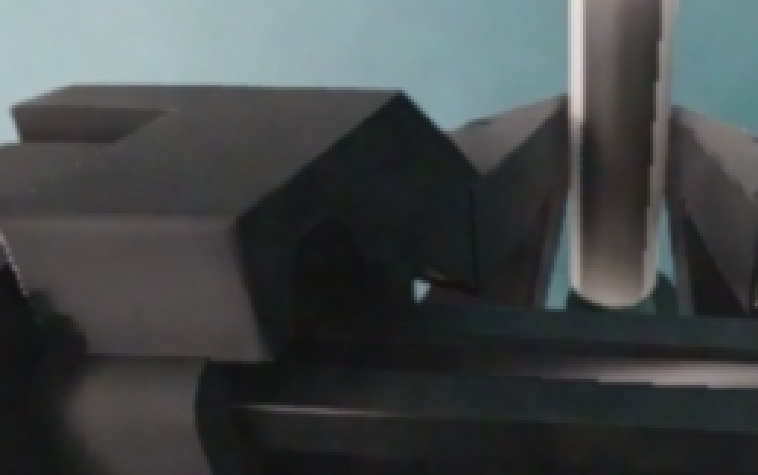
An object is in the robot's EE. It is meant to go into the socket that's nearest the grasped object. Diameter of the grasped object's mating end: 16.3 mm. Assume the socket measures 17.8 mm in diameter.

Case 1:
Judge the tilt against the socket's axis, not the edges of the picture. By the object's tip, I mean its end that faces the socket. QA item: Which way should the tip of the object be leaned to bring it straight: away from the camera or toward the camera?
The tip should be leaned 12.9° away from the camera.

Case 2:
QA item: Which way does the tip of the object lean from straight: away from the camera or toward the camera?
The tip leans 12.9° toward the camera.

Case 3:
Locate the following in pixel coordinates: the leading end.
(612, 284)

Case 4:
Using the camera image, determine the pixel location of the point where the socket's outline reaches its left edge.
(564, 304)

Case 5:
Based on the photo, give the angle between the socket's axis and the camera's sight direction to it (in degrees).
38.0

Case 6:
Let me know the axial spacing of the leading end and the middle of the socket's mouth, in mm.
6.9

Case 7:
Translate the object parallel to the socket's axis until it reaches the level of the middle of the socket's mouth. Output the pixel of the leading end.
(611, 306)

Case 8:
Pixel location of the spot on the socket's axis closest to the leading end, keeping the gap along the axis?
(611, 285)

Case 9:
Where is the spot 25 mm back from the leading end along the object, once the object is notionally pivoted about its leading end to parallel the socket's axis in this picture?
(620, 186)
